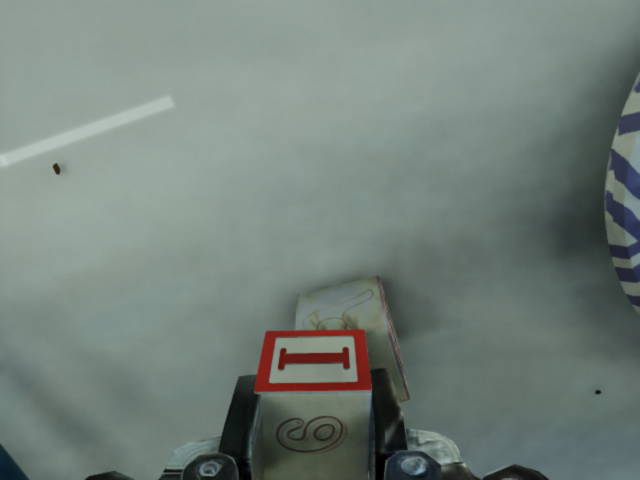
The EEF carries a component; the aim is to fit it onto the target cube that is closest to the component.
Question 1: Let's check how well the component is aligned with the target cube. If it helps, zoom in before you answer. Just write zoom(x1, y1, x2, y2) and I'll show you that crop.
zoom(100, 130, 450, 480)
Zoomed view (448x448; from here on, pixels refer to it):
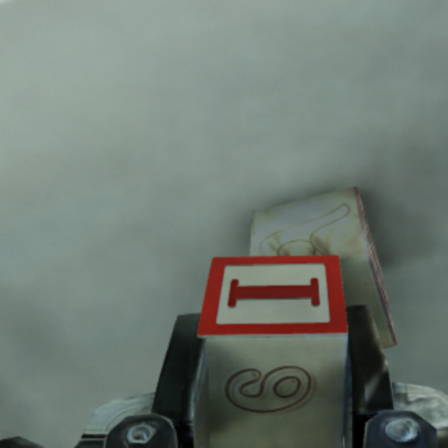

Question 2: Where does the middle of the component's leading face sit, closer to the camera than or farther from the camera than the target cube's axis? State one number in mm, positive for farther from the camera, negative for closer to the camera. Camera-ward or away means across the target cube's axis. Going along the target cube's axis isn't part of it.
-4

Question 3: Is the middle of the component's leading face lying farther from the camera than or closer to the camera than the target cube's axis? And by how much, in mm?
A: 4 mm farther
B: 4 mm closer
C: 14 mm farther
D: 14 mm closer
B

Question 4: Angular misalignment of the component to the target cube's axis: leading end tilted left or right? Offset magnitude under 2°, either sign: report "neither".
neither

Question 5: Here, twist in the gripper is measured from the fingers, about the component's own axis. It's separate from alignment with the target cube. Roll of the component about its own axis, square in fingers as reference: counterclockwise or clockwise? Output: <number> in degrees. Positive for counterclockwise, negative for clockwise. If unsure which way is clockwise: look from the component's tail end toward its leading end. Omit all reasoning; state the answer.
-2

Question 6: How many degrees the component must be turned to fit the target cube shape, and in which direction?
17° counterclockwise

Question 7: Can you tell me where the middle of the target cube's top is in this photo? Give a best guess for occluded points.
(324, 315)

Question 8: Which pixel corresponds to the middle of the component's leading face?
(275, 310)

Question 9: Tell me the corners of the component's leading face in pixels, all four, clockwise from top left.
(211, 254), (338, 254), (335, 362), (216, 362)

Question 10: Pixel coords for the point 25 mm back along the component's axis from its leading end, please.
(274, 381)

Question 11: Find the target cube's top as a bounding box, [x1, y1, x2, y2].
[247, 251, 398, 373]

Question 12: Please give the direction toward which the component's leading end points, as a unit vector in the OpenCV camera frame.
[0.00, -0.37, 0.93]

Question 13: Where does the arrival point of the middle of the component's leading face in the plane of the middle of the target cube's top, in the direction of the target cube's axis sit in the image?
(275, 303)

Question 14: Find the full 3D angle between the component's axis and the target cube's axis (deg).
5°
